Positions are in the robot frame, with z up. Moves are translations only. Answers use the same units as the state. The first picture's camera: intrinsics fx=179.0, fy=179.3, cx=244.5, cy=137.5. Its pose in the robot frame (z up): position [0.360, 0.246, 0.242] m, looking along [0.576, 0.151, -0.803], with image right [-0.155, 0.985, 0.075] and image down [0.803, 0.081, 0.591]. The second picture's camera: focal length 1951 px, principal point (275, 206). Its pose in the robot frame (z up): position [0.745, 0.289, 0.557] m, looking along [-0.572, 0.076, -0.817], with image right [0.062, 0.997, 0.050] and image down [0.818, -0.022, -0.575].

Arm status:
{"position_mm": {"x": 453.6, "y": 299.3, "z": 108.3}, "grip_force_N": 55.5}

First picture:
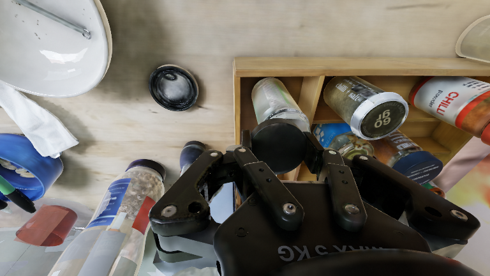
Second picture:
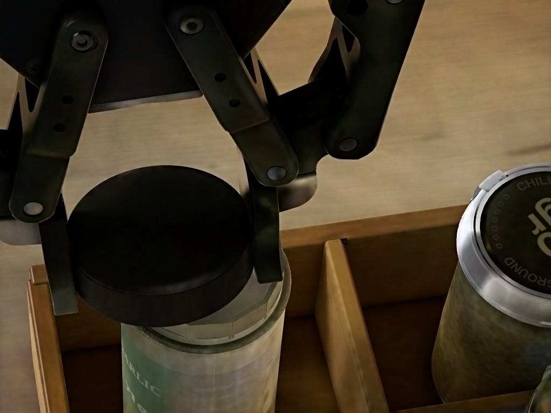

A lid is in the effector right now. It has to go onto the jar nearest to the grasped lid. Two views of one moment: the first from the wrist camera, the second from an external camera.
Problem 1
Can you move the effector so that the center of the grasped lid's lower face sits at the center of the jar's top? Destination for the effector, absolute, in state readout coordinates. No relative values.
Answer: {"x": 449.3, "y": 311.0, "z": 102.3}

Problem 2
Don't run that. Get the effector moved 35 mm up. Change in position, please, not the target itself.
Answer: {"x": 0.0, "y": 0.0, "z": 35.0}
